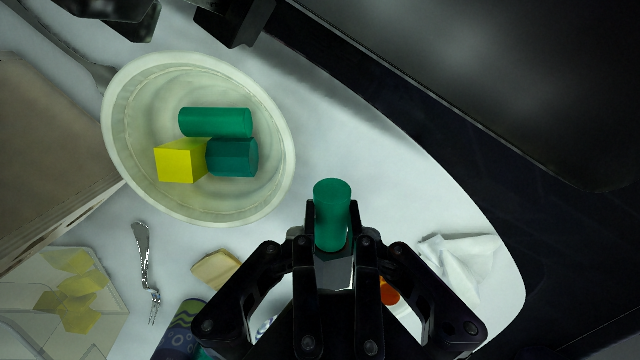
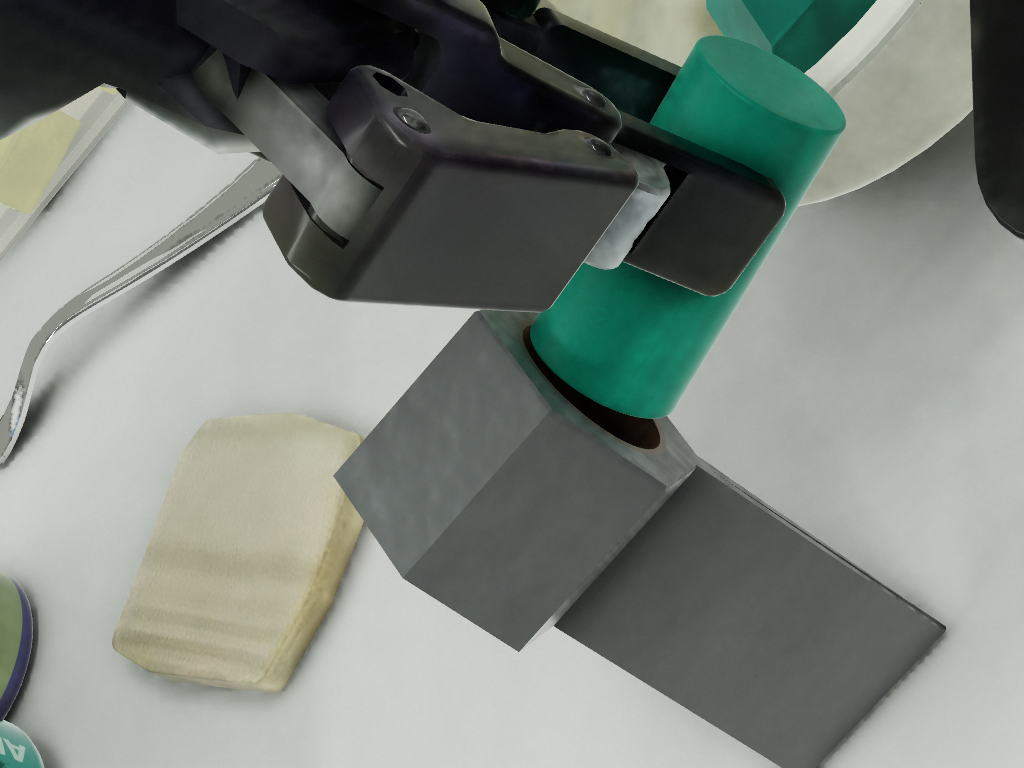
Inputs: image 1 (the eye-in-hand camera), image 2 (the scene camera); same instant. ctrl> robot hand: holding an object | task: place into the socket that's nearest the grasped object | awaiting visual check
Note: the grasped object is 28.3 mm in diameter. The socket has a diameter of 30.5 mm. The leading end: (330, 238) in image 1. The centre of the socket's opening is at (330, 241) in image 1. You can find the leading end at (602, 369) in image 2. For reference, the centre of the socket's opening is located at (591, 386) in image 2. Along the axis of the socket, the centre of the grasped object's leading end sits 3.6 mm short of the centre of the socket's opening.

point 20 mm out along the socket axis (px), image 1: (331, 223)
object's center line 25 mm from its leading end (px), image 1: (330, 220)
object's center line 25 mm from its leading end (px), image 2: (672, 251)
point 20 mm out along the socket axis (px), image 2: (666, 301)
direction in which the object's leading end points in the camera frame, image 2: [-0.46, 0.79, 0.40]
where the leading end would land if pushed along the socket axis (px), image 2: (588, 384)
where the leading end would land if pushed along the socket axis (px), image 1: (329, 241)

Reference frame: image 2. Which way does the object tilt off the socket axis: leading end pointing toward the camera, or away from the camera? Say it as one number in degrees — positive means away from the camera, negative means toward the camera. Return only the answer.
7

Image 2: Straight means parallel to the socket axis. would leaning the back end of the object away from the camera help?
yes

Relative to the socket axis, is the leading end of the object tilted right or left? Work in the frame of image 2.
right

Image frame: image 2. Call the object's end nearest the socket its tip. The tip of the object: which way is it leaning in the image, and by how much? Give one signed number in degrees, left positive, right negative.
-10°

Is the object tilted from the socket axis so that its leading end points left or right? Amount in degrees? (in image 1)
0 degrees
